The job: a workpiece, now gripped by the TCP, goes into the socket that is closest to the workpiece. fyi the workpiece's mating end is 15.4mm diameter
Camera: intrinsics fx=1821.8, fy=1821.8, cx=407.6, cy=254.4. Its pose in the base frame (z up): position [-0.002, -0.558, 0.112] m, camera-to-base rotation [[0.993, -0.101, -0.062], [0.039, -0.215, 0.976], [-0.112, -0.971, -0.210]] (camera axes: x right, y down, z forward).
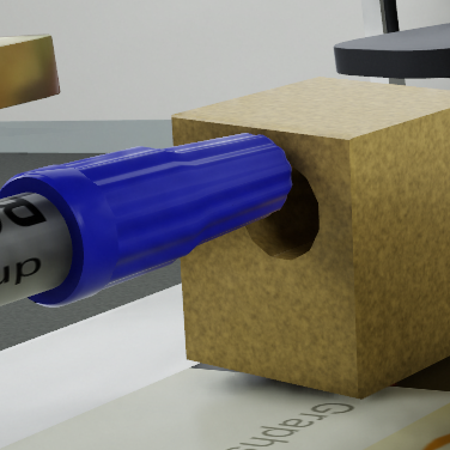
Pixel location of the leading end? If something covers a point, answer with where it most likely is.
(264, 172)
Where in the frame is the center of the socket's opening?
(278, 209)
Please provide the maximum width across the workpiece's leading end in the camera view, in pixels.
83 px
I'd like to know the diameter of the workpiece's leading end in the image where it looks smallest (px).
61 px
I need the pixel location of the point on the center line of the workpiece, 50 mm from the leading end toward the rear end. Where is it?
(36, 241)
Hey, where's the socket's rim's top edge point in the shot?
(262, 160)
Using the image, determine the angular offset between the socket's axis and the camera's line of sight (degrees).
42°
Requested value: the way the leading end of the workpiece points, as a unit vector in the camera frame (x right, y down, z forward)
[0.57, -0.23, 0.79]
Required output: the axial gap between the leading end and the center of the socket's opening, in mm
1 mm
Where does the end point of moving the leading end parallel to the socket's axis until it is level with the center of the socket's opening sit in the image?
(267, 171)
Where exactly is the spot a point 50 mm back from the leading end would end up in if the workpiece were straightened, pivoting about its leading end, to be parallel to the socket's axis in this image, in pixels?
(35, 244)
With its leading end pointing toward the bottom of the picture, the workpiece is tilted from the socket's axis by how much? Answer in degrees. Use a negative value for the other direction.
0
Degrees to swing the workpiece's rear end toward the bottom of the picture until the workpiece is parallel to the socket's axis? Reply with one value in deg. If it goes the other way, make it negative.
0
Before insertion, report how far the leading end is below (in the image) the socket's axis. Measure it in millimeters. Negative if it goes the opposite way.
-6
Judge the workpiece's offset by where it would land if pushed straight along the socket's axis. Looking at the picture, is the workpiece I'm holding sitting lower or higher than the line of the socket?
higher
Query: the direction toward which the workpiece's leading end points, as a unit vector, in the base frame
[0.54, 0.84, -0.01]
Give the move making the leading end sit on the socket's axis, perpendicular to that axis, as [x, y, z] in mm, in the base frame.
[1.1, -0.7, -6.3]
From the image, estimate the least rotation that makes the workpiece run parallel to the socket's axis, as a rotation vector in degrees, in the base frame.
[0, 0, 0]
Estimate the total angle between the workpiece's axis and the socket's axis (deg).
1°
